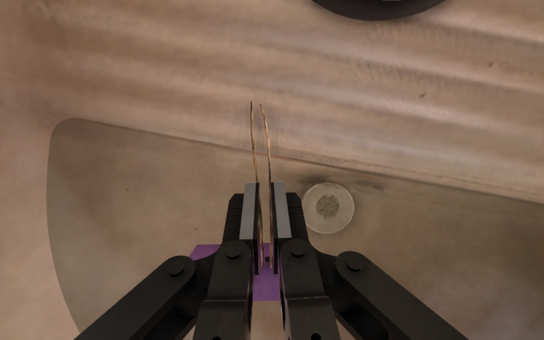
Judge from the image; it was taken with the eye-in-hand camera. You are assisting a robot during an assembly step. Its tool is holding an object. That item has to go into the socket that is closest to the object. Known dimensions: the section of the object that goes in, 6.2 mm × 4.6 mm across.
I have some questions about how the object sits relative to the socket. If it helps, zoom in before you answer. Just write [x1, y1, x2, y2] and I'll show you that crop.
[210, 200, 310, 300]
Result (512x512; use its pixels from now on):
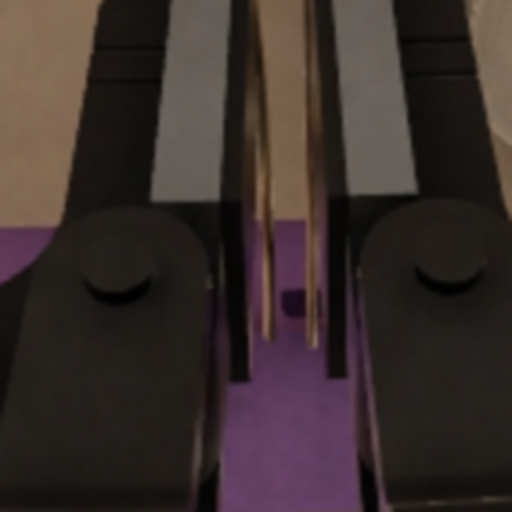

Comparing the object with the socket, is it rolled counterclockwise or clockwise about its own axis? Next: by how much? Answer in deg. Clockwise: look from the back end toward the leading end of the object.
Can't tell exactly from this view: somewhere between 21.0° clockwise and 7.0° counterclockwise. A closer look or another angle would help.

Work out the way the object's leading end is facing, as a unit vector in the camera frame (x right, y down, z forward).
[0.05, 0.99, 0.13]

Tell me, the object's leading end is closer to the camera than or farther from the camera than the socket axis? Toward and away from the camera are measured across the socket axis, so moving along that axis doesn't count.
Closer

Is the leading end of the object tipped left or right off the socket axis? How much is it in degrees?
Right, 0.9°

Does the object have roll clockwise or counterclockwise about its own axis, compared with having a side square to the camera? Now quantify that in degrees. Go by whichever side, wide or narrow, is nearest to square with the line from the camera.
Unclear from this view: probably between 28.0° clockwise and 0.0°. A closer look or another angle would help.

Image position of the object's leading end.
(291, 340)

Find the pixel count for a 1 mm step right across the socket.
9.1

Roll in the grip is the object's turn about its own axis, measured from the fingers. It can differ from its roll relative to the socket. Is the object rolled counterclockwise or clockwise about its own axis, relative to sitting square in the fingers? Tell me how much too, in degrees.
Can't tell exactly from this view: probably between 22.0° clockwise and 7.0° counterclockwise. I'd look again from closer, or from another side.

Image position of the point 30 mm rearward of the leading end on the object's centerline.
(275, 57)

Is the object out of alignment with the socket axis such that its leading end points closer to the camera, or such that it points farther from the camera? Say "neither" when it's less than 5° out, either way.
neither

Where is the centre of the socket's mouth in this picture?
(316, 303)

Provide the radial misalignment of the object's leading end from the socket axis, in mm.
10 mm
